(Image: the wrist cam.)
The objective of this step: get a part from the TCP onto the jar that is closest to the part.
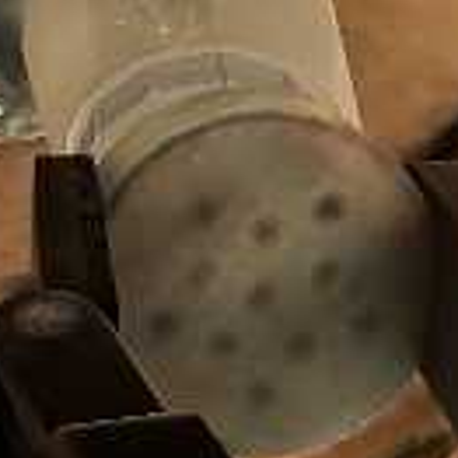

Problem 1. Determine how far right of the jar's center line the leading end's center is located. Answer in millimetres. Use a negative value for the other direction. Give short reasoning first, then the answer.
Leading end at (236, 245), jar at (212, 205)
Gap along the axis ≈ 7.0 mm
Pushed straight on, it lands at (230, 214)
Its miss has a component of 16.5 px right
Scale that way ≈ 7.95 px/mm
Offset = 16.5 / 7.95 = 2.1 mm
So: 2.1
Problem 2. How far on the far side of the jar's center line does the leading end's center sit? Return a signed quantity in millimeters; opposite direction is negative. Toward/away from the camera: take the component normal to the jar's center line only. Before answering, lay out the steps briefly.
Leading end at (236, 245), jar at (212, 205)
Gap along the axis ≈ 7.0 mm
Pushed straight on, it lands at (230, 214)
Its miss has a component of 11.0 px away from the camera
Scale that way ≈ 6.8 px/mm
Offset = 11.0 / 6.8 = 1.6 mm
So: 1.6
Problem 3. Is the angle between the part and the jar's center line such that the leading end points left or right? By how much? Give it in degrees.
left, 8°
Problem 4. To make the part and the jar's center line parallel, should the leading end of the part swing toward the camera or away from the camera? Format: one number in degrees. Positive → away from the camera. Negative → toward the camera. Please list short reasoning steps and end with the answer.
Leading end at (236, 245)
10 mm back along its center line: (252, 273)
If it were straight, that would be at (244, 295)
The difference has a component of 19.0 px toward the camera
At about 7.32 px/mm, that's 19.0 / 7.32 = 2.6 mm
Its back end leans asin(2.6 / 10) = 15° that way, so its leading end points away from the camera
So: -15
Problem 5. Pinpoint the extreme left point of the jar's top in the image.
(74, 224)
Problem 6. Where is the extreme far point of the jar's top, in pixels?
(231, 321)
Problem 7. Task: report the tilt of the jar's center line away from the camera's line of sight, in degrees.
33°
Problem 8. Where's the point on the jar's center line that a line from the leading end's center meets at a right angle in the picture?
(217, 237)
